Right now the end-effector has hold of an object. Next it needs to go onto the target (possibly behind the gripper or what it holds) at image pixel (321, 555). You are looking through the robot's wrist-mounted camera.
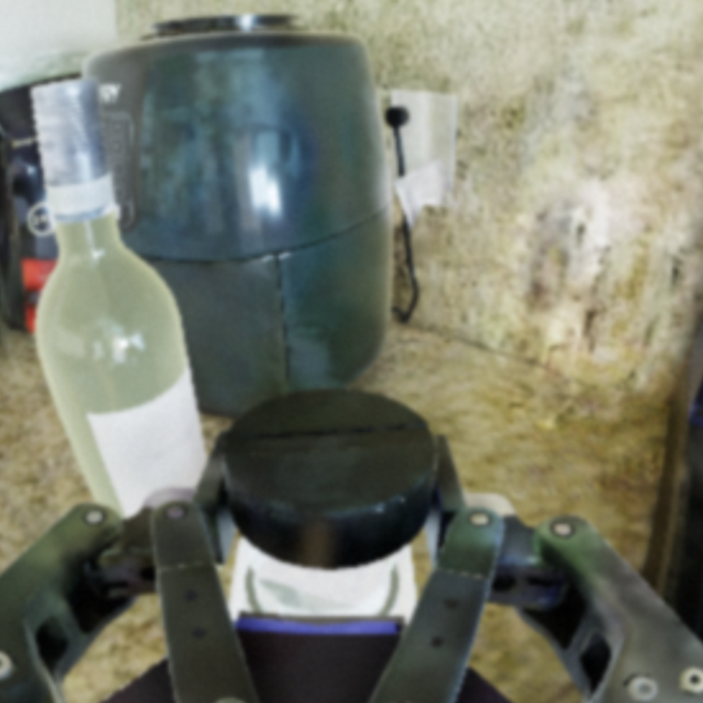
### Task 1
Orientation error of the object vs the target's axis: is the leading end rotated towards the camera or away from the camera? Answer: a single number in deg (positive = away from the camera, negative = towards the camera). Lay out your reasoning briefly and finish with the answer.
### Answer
If it were straight, the object would be seen about 40° from end-on
It's seen about 48° from end-on
Its upper end leans 48 - 40 = 8° away from the camera, so its leading end points towards the camera
Answer: -8
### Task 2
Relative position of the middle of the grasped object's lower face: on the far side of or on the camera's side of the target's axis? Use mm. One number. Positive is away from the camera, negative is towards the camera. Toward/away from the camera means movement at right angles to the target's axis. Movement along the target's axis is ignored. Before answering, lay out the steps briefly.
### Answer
Leading end at [330, 495], target at [321, 555]
Gap along the axis ≈ 40.3 mm
Pushed straight on, it lands at [330, 570]
Its miss has a component of 16.0 px towards the camera
Scale that way ≈ 2.43 px/mm
Offset = 16.0 / 2.43 = 6.6 mm
Answer: -6.6
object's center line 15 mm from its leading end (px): [329, 453]
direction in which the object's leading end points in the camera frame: [0.02, 0.96, 0.30]
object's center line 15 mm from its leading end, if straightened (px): [329, 459]
